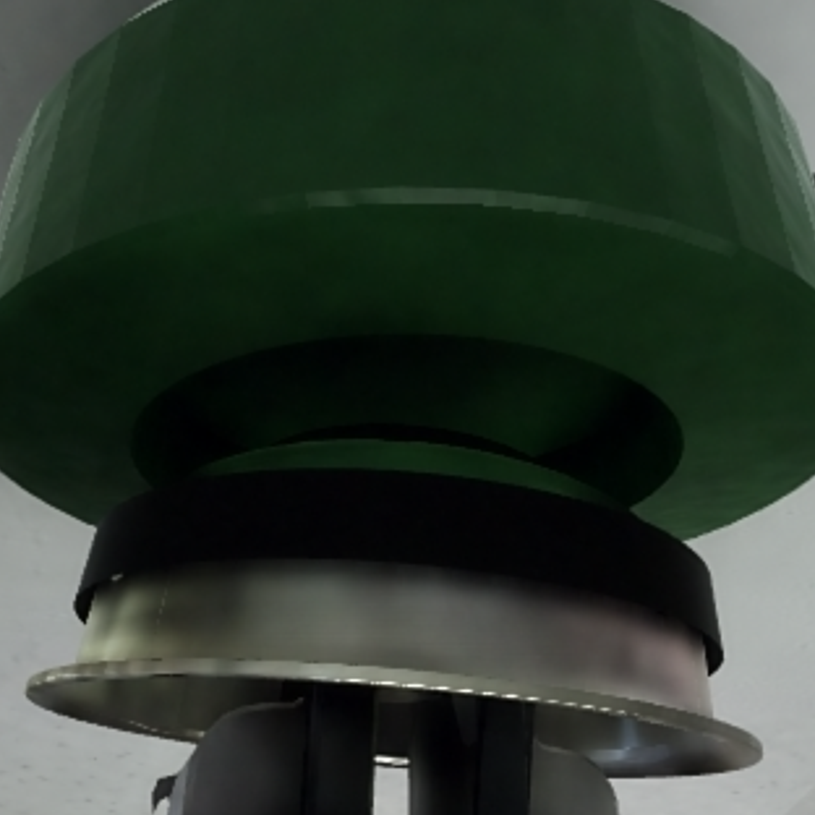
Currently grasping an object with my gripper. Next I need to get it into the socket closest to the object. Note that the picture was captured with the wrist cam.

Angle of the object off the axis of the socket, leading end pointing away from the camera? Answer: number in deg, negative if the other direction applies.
+1
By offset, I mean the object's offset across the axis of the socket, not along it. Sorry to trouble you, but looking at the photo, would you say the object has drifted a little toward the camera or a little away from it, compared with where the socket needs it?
toward
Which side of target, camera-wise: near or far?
Near.
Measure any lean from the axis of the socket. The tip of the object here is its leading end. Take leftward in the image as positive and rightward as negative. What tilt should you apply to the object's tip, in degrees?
4°
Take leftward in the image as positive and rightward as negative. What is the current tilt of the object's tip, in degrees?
-4°
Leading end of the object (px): (403,493)
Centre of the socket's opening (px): (403,474)
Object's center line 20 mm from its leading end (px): (392,642)
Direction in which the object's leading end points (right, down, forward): [0.08, -0.88, 0.46]
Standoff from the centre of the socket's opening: 5 mm
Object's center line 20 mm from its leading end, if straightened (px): (403,643)
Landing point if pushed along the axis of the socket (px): (403,459)
